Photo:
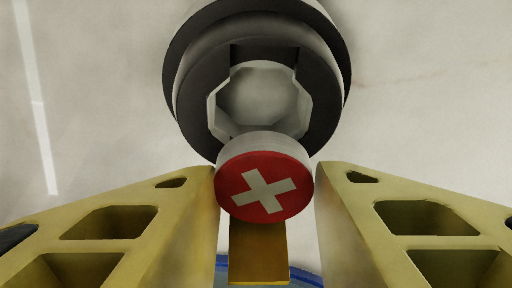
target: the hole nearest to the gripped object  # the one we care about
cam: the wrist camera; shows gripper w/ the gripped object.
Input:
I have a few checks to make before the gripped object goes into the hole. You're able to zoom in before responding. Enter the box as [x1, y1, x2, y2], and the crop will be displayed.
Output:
[150, 0, 430, 280]
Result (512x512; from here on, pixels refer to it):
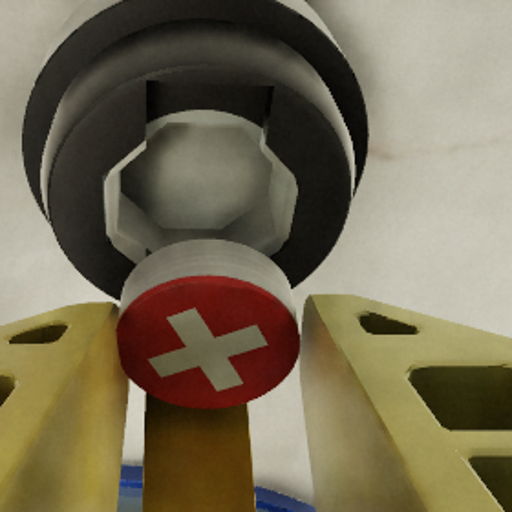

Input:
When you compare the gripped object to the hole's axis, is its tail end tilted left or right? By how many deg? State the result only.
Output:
left, 3°

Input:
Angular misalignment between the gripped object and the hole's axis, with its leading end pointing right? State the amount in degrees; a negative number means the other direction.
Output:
3

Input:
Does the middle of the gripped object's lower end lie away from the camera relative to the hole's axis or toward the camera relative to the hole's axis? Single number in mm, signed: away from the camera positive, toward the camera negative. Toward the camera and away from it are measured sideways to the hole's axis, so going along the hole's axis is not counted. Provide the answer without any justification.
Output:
8.2

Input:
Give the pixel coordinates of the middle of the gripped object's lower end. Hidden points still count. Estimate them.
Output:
(206, 306)

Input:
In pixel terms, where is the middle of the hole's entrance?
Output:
(200, 201)

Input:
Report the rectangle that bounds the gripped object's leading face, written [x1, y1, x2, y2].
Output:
[121, 237, 293, 363]

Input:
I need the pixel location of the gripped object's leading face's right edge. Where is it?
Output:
(293, 302)

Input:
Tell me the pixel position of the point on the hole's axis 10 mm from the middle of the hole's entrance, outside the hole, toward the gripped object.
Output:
(204, 248)

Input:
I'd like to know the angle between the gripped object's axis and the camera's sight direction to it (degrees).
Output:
43°

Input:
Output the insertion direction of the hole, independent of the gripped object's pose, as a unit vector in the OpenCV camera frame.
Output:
[-0.04, -0.64, 0.76]

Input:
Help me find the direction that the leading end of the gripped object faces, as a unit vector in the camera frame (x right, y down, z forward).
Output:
[0.02, -0.62, 0.78]

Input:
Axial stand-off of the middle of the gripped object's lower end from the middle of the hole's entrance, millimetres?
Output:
11.6 mm

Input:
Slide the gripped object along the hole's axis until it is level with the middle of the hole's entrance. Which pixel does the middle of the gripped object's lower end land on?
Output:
(202, 249)

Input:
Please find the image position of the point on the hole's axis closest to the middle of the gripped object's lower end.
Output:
(205, 256)
